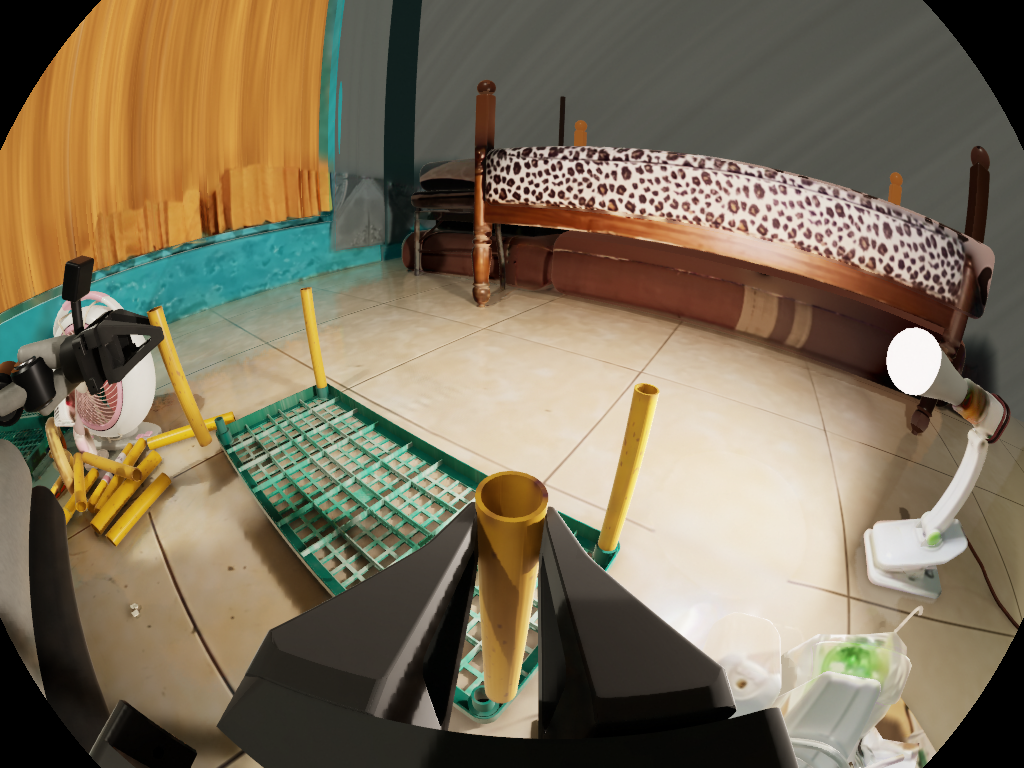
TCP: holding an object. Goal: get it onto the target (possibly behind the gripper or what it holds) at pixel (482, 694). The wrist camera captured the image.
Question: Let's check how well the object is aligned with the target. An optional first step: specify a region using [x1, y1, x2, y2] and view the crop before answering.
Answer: [460, 650, 560, 750]
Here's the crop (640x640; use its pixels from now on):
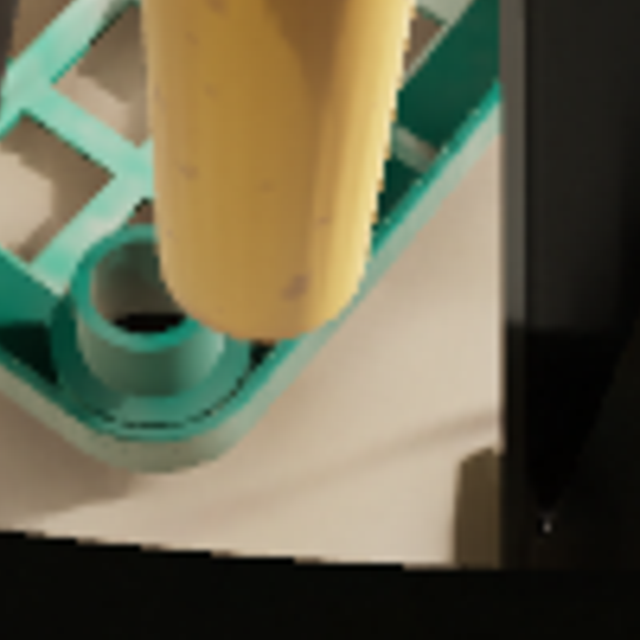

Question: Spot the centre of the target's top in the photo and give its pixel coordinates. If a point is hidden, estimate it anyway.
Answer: (145, 287)

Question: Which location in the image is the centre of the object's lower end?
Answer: (262, 252)

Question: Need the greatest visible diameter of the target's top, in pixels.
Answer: 146 px

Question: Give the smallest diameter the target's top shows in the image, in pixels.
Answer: 124 px

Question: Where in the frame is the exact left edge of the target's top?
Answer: (71, 287)

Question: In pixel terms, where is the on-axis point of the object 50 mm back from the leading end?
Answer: (271, 89)

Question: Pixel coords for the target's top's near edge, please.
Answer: (146, 350)

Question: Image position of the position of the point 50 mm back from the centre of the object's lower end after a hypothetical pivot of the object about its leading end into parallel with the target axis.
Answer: (268, 79)

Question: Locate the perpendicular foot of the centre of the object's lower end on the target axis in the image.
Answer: (135, 198)

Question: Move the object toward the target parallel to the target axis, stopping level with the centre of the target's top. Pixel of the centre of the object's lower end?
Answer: (259, 336)

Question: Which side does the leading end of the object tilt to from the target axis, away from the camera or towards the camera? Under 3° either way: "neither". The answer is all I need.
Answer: neither

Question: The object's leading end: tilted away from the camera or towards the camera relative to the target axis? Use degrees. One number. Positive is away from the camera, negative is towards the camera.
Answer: 1

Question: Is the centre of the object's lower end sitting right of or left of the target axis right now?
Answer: Right

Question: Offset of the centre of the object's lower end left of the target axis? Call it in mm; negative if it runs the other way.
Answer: -11.9

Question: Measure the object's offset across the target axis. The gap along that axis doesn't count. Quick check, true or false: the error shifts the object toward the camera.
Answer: True

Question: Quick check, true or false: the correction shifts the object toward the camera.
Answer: False

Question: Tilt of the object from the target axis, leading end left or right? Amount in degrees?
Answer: 0°
